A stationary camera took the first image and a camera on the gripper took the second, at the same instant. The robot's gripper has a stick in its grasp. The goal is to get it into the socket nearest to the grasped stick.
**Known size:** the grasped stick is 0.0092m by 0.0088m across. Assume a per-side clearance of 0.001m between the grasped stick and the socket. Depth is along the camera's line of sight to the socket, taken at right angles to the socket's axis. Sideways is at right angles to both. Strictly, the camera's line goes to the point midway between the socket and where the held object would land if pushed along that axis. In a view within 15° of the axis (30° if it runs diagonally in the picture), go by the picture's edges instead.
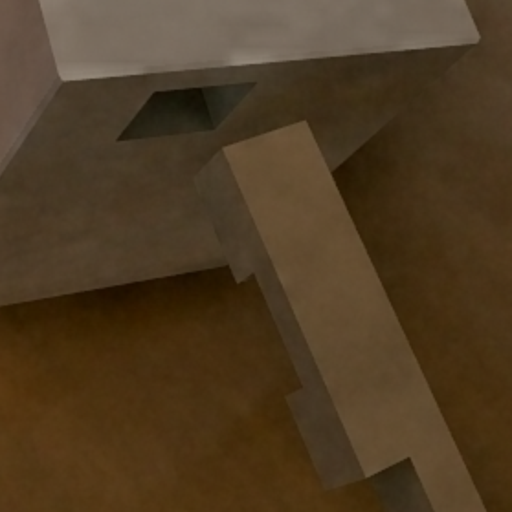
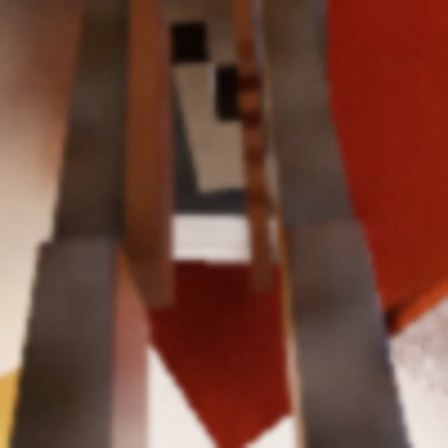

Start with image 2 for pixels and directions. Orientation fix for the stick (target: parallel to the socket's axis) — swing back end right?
Yes
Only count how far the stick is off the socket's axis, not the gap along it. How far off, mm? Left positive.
3.7 mm
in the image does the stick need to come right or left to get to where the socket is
right
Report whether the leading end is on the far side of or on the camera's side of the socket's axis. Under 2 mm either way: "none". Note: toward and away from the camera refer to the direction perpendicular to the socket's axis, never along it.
Camera's side
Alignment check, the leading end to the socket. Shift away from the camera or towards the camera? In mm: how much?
Away, 2.9 mm
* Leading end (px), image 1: (248, 149)
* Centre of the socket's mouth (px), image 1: (186, 111)
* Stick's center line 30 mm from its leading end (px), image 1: (384, 456)
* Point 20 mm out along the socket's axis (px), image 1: (247, 311)
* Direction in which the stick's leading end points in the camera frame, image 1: [-0.40, -0.86, 0.31]
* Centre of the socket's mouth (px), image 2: (246, 166)
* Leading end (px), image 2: (224, 165)
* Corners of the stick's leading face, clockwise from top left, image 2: (197, 144), (247, 139), (252, 186), (200, 191)
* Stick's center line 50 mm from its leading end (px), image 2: (207, 35)
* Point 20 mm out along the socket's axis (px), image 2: (261, 133)
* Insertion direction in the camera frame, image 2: [-0.15, 0.44, 0.89]
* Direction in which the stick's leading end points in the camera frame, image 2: [0.00, 0.50, 0.87]
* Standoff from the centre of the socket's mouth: 5.2 mm
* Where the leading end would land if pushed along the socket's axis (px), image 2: (221, 172)
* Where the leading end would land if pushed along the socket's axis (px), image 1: (232, 101)
